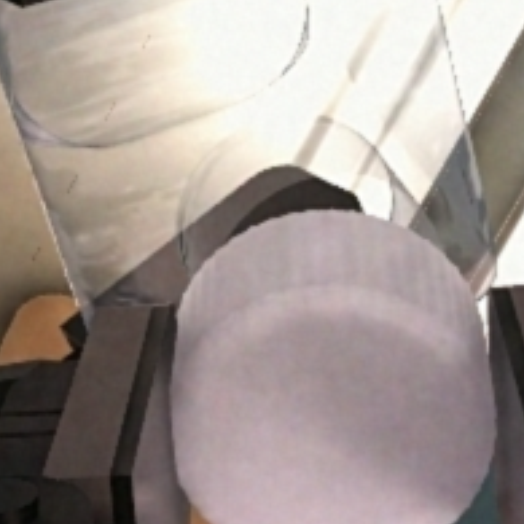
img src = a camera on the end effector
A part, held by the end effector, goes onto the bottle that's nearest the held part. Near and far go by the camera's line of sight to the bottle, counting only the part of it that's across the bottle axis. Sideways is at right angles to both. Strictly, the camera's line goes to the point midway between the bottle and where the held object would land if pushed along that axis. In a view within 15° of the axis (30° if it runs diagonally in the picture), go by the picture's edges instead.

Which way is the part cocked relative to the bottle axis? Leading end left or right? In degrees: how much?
right, 14°

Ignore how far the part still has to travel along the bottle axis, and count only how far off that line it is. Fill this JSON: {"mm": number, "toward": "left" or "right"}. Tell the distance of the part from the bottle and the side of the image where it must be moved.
{"mm": 3.0, "toward": "right"}

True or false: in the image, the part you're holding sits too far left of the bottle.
True

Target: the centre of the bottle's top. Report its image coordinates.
[285, 217]

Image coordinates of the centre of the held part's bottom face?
[328, 348]

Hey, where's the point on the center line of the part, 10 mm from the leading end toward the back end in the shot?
[329, 405]

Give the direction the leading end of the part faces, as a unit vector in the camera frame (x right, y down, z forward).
[0.04, -0.39, 0.92]

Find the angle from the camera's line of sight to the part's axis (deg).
30°

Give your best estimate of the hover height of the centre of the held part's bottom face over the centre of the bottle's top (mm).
27.0 mm

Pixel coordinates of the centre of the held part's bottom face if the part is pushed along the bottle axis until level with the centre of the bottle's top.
[256, 224]

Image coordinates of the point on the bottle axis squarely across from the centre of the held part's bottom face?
[360, 340]

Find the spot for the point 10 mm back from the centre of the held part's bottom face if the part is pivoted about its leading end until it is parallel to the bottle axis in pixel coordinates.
[359, 403]

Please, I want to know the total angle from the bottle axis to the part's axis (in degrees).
16°

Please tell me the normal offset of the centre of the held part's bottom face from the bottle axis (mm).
3.2 mm
